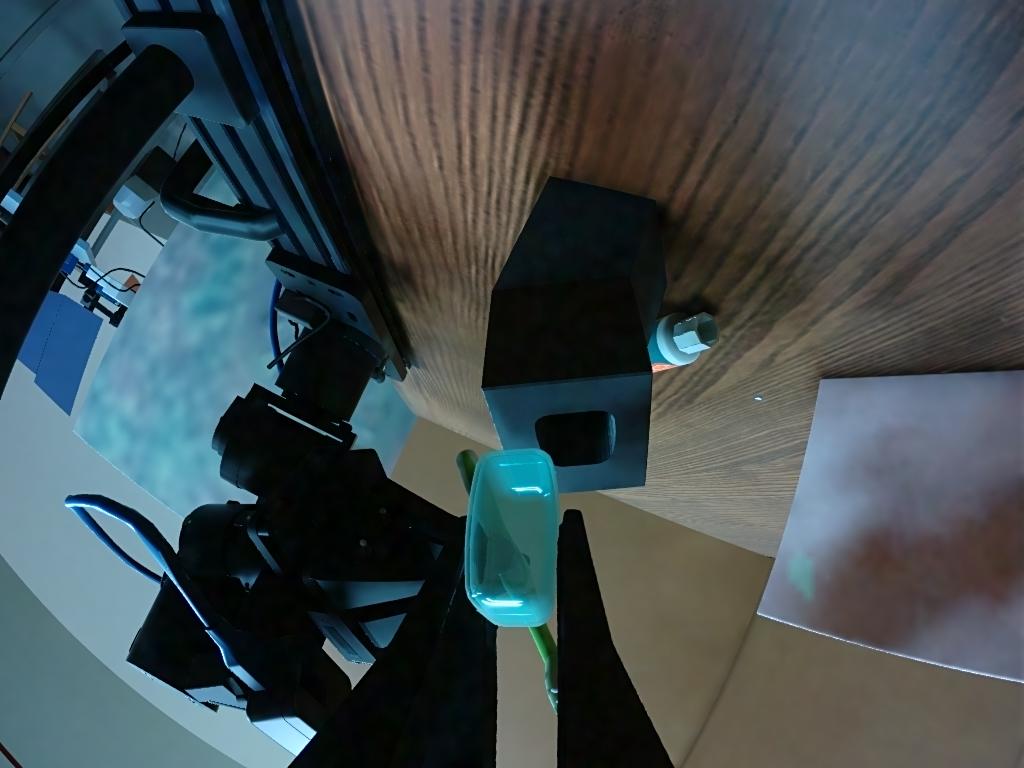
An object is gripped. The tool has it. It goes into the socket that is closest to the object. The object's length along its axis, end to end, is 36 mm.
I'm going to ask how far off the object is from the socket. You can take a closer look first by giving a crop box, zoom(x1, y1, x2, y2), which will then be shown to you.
zoom(420, 370, 750, 700)
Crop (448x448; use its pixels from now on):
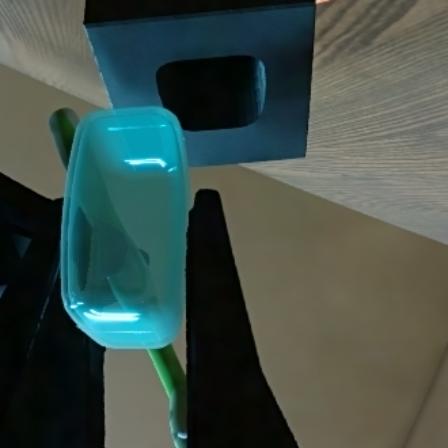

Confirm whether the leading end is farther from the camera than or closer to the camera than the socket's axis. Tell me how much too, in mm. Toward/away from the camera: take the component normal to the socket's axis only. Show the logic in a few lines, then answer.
Leading end at [136, 136], socket at [213, 96]
Gap along the axis ≈ 11.0 mm
Pushed straight in, it lands at [138, 85]
Its miss has a component of 12.7 px closer to the camera
Scale that way ≈ 3.15 px/mm
Offset = 12.7 / 3.15 = 4.0 mm
Final answer: 4.0 mm closer
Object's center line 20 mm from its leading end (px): [131, 240]
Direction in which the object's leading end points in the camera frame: [0.05, -0.72, 0.69]
